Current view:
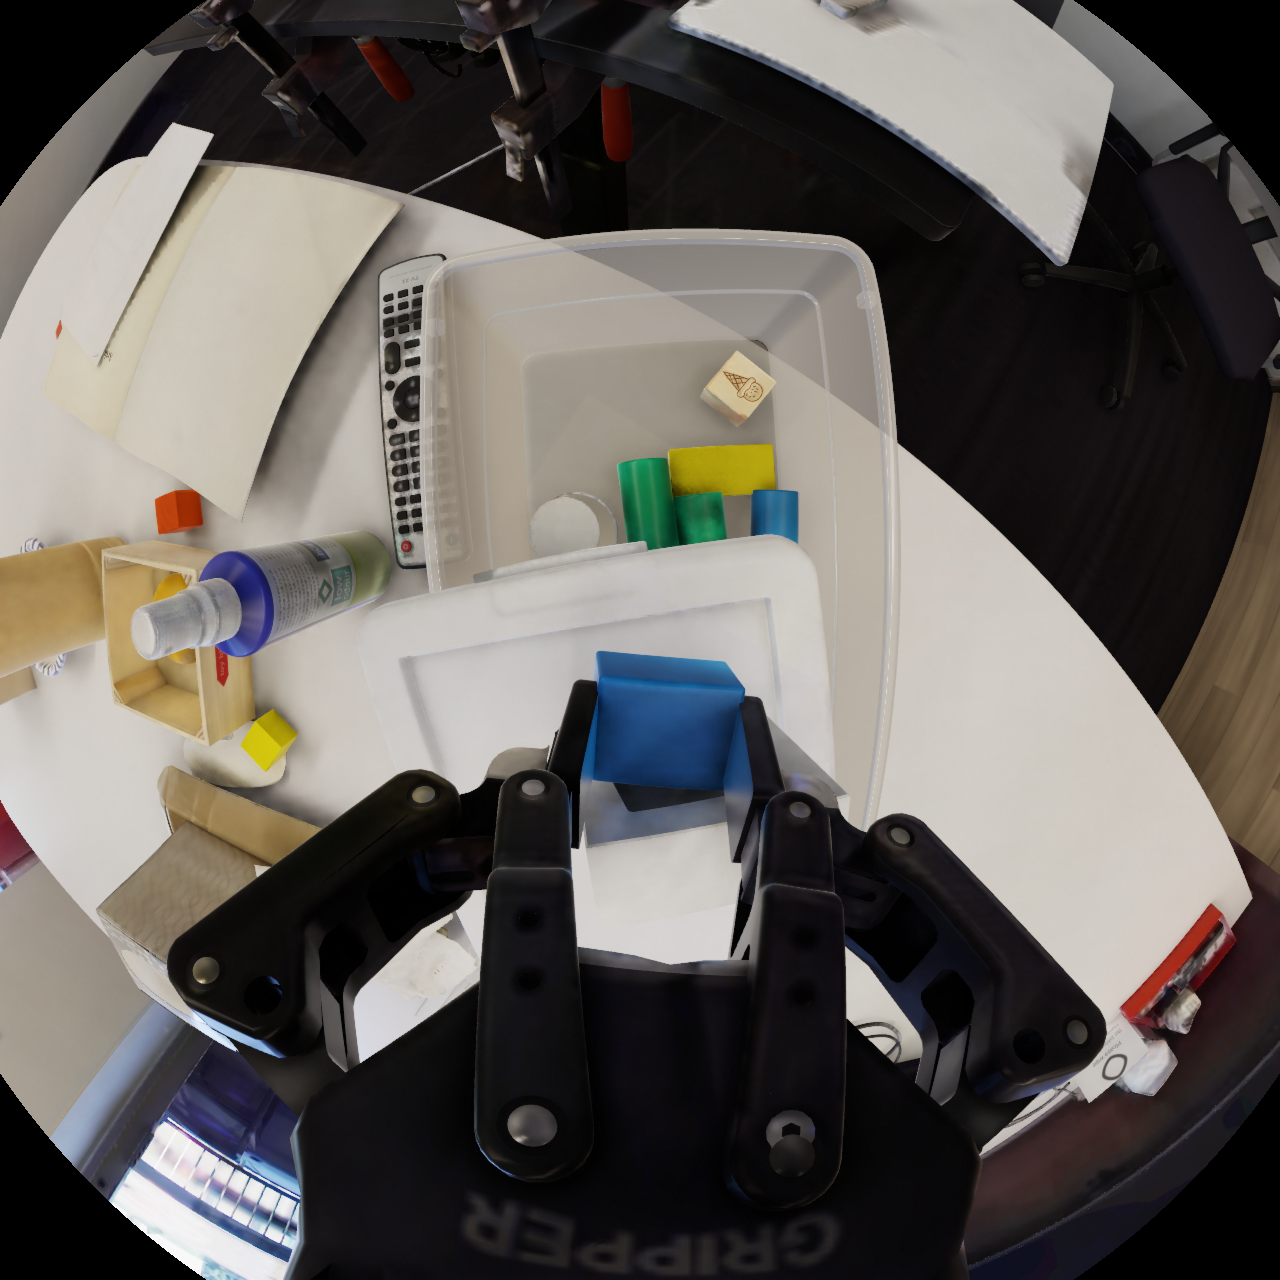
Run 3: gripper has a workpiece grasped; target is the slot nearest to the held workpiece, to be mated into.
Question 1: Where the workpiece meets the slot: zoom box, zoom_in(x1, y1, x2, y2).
zoom_in(510, 600, 860, 950)
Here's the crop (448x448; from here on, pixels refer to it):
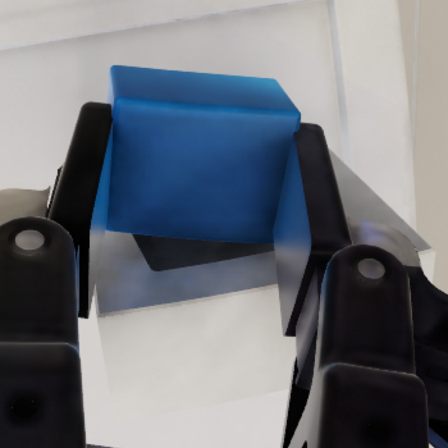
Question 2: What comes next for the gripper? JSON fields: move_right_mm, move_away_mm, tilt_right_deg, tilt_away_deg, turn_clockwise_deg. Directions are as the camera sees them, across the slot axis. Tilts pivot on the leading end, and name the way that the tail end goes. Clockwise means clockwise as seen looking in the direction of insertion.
{"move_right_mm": 8.1, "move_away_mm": -0.6, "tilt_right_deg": -11, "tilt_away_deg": 5, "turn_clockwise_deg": -9}
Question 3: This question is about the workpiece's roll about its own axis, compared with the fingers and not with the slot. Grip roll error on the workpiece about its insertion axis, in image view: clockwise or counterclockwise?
counterclockwise
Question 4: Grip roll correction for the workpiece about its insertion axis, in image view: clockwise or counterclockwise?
clockwise
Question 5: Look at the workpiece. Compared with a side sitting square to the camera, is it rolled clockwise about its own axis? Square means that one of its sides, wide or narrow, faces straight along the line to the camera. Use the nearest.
No
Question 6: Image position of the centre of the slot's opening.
(224,236)
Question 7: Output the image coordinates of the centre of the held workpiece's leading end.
(184,217)
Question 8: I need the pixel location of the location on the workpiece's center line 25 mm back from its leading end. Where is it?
(199,109)
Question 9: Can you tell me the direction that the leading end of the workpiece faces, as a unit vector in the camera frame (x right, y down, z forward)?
[-0.10, 0.94, 0.34]
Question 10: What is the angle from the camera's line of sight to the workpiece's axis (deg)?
56.7°
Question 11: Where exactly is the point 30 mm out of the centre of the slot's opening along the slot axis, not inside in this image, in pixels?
(216,102)
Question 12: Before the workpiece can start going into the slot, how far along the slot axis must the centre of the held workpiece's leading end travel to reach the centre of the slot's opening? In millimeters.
4.9 mm
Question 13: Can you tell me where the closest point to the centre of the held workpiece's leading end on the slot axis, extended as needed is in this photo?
(223,216)
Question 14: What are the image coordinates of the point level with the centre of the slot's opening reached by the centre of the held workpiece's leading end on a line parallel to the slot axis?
(185,238)
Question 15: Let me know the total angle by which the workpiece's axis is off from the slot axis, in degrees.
12.0°
